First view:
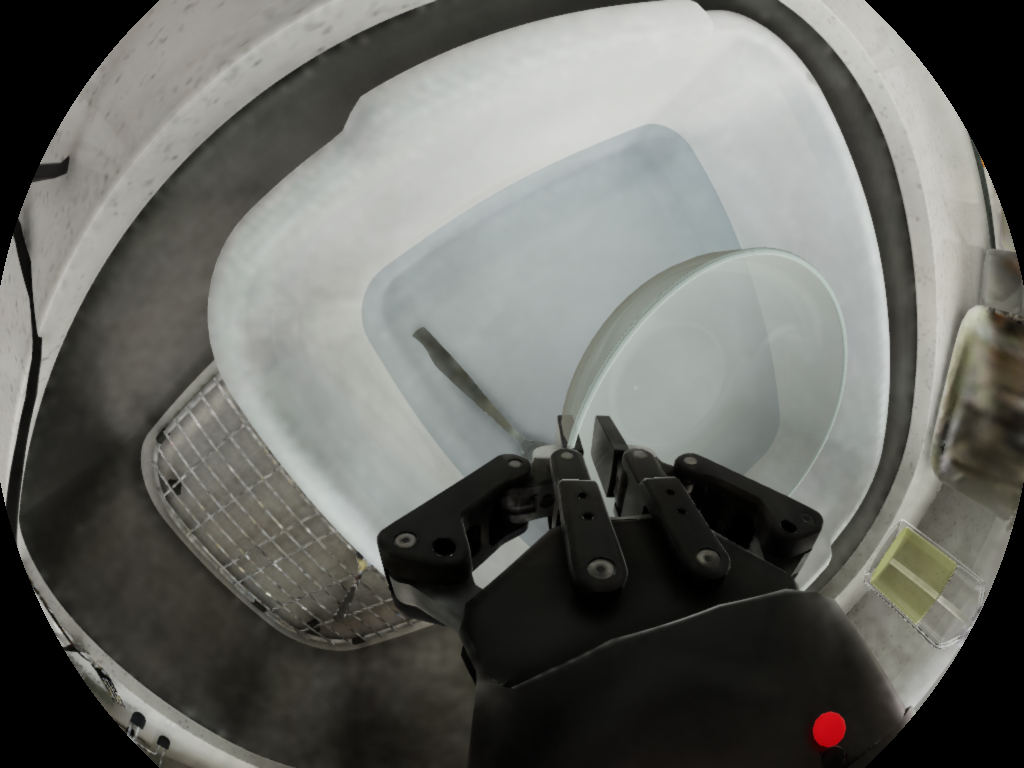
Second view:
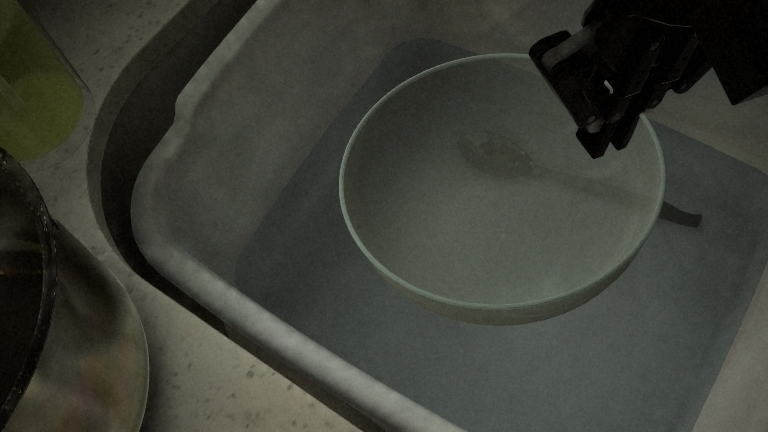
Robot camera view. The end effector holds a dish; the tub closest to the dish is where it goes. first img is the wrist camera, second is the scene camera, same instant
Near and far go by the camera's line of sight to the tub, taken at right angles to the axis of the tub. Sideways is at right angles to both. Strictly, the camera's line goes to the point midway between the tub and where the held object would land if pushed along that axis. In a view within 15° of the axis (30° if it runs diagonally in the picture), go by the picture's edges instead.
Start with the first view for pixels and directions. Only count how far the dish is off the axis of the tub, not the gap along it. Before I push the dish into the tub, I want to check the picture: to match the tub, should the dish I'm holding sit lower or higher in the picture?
lower
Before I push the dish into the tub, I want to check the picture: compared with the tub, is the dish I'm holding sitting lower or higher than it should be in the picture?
higher
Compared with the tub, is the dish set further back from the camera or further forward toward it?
Further back
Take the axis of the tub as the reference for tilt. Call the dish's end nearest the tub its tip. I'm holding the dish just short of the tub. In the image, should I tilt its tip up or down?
Down
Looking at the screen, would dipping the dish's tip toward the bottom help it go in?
Yes
